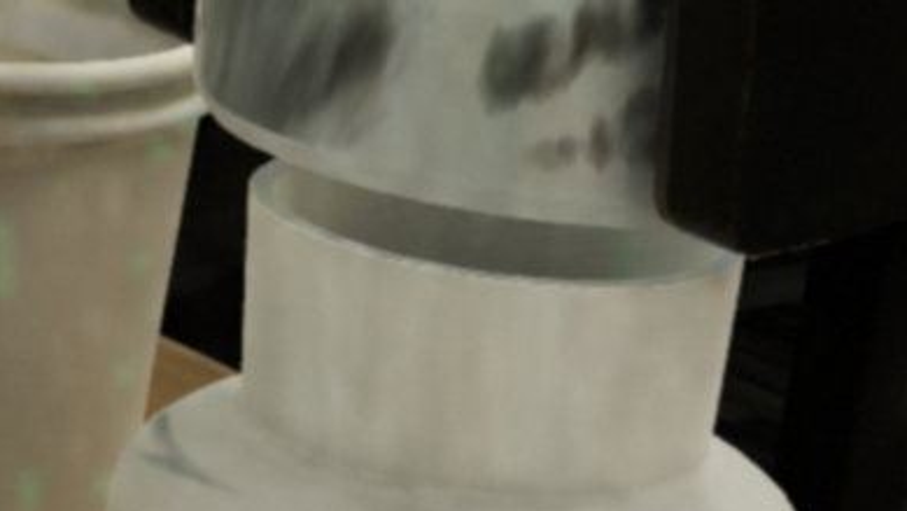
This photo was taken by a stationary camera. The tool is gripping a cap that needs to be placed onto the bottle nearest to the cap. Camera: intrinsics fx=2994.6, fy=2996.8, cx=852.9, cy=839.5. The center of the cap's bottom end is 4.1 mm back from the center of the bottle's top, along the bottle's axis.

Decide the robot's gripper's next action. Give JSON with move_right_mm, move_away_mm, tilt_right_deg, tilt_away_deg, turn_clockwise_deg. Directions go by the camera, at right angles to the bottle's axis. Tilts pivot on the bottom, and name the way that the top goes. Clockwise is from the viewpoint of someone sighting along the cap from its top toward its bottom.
{"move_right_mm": -0.1, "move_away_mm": -0.3, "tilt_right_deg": 0, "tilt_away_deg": 0, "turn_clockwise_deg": 0}
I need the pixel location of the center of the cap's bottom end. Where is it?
(508, 144)
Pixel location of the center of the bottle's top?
(500, 210)
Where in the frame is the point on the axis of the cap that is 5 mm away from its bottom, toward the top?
(518, 64)
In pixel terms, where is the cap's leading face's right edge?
(814, 190)
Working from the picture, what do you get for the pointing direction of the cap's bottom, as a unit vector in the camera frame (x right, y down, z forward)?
[-0.17, 0.89, 0.42]
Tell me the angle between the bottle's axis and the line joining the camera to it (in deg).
76°
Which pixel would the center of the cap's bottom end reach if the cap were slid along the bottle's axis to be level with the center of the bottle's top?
(501, 209)
